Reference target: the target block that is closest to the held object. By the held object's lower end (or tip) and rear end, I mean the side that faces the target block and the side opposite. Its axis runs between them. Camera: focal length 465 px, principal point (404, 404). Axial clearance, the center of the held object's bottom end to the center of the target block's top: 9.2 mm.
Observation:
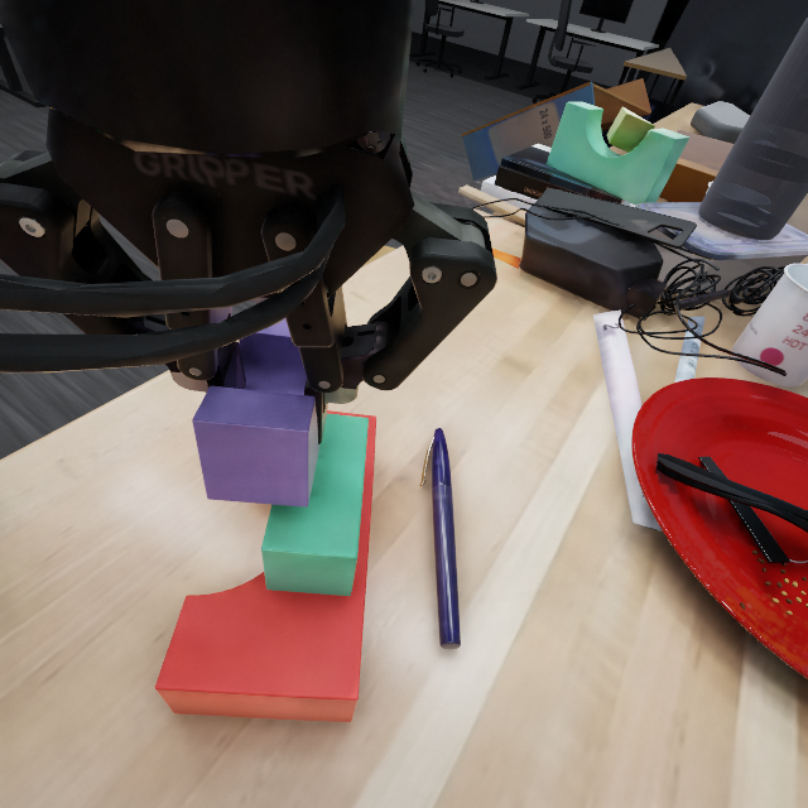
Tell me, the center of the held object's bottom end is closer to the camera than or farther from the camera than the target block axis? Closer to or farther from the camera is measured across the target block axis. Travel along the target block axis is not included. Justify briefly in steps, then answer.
Lower end at (277, 436), target block at (322, 473)
Gap along the axis ≈ 9.2 mm
Pushed straight on, it lands at (278, 449)
Its miss has a component of 26.1 px farther from the camera
Scale that way ≈ 1.78 px/mm
Offset = 26.1 / 1.78 = 14.7 mm
Final answer: Farther

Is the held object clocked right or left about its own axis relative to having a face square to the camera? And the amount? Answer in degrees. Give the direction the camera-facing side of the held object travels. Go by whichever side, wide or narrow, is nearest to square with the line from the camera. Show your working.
Across its lower end, its midline runs from (234, 432) to (321, 439)
Square to the camera, that would run from (232, 438) to (321, 434)
So it's rolled about 12° left
Final answer: 12° left

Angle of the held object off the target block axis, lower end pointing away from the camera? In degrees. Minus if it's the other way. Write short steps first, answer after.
Lower end at (277, 436)
30 mm back along its center line: (276, 380)
If it were straight, that would be at (274, 385)
The difference has a component of 5.5 px farther from the camera
At about 1.71 px/mm, that's 5.5 / 1.71 = 3.2 mm
Its rear end leans asin(3.2 / 30) = 6° that way, so its lower end points closer to the camera
Final answer: -6
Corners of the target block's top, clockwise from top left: (293, 408), (369, 416), (358, 557), (259, 550)
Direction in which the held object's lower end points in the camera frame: [-0.14, 0.78, 0.61]
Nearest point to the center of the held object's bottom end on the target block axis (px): (322, 460)
